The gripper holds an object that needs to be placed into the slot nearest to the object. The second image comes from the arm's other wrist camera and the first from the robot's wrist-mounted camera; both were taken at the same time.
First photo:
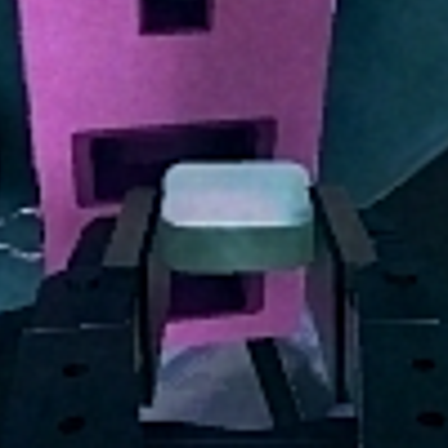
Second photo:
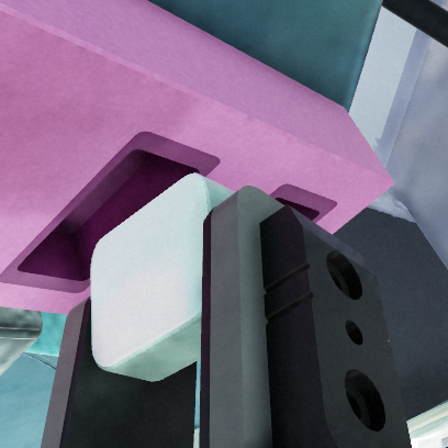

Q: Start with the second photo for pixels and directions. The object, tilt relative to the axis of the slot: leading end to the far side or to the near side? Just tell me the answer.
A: far side
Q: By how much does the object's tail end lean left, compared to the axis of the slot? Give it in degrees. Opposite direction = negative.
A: +15
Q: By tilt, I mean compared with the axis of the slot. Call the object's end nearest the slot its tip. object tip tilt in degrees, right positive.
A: 15
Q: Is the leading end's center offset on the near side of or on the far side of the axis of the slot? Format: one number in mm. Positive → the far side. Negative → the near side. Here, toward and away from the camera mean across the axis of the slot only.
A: -6.3
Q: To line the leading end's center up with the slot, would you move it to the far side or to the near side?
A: far side
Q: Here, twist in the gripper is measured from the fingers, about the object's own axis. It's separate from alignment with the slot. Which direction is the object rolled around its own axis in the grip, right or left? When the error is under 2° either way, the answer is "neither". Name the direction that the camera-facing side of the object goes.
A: neither
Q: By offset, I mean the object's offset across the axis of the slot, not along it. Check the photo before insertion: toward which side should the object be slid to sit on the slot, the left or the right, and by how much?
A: The left, 8.7 mm
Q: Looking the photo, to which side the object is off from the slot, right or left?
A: Right
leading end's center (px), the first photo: (236, 184)
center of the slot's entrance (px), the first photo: (175, 162)
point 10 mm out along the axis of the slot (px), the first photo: (181, 195)
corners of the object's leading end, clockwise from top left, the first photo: (167, 163), (304, 161), (303, 206), (169, 207)
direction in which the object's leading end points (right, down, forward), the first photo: [0.03, -0.33, 0.94]
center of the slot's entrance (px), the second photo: (107, 220)
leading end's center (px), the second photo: (164, 219)
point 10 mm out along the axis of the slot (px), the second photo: (123, 270)
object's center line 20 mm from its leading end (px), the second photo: (173, 340)
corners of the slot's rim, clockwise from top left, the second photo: (134, 147), (202, 170), (85, 282), (13, 270)
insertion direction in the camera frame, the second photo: [-0.34, -0.70, 0.63]
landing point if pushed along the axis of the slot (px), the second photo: (149, 181)
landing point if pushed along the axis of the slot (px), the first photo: (229, 160)
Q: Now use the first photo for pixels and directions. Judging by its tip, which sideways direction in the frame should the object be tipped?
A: Left
